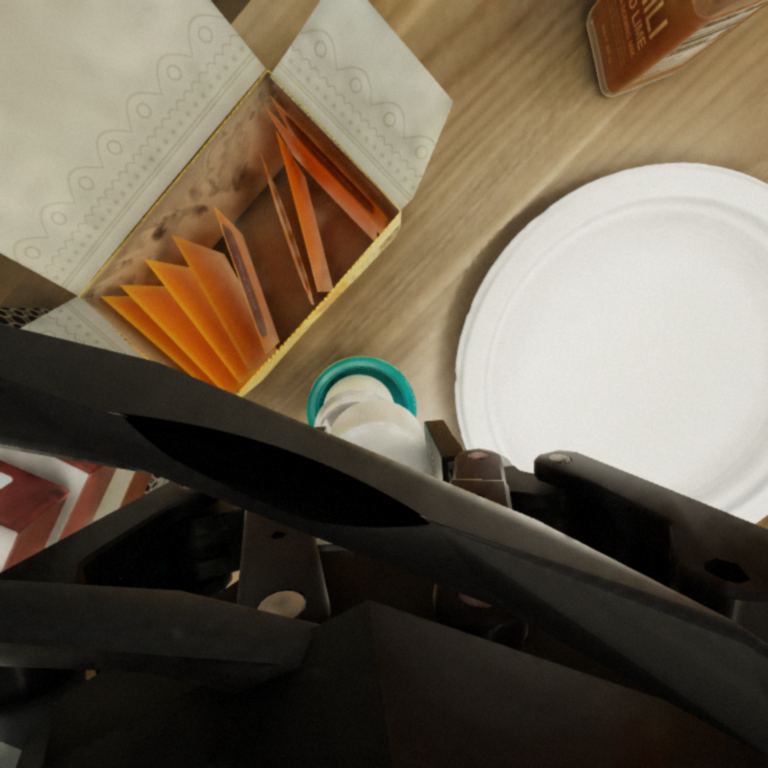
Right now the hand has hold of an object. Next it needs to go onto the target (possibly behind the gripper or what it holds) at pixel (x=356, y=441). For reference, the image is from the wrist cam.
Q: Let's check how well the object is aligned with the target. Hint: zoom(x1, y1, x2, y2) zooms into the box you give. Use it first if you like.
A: zoom(270, 320, 490, 540)
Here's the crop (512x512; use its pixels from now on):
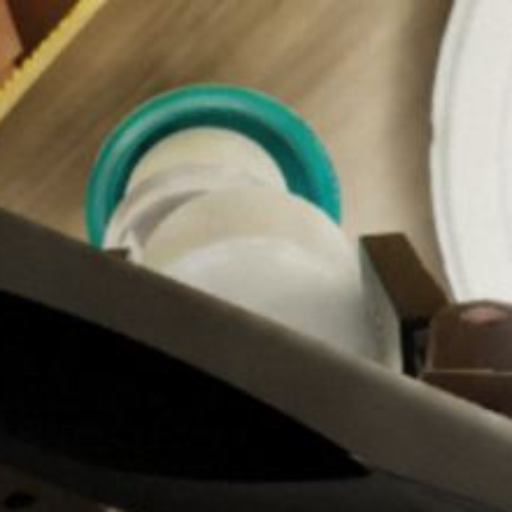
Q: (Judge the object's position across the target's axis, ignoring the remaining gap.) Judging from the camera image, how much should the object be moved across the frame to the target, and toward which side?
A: 7.0 mm toward the left
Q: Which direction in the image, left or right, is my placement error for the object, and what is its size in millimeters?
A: Right, 7.0 mm
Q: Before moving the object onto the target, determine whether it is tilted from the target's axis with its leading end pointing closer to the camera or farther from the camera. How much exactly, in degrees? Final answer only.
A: Closer, 7.3°
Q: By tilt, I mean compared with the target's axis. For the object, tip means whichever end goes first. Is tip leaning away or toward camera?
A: toward
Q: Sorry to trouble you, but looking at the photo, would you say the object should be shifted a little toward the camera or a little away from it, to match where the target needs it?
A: away
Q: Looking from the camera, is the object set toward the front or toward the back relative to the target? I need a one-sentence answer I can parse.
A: It is set toward the front.
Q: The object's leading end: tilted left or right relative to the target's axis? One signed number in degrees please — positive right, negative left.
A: -1.4
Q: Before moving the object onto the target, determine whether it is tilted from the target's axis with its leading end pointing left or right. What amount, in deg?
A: Left, 1.4°
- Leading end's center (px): [247, 290]
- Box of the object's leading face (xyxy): [135, 184, 358, 388]
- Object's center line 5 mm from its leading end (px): [248, 305]
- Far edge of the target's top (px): [196, 374]
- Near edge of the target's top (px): [205, 189]
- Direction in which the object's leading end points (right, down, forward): [-0.04, -0.32, 0.95]
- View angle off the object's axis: 26.5°
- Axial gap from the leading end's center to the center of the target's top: 9.4 mm
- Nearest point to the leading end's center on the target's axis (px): [198, 304]
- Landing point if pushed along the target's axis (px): [247, 269]
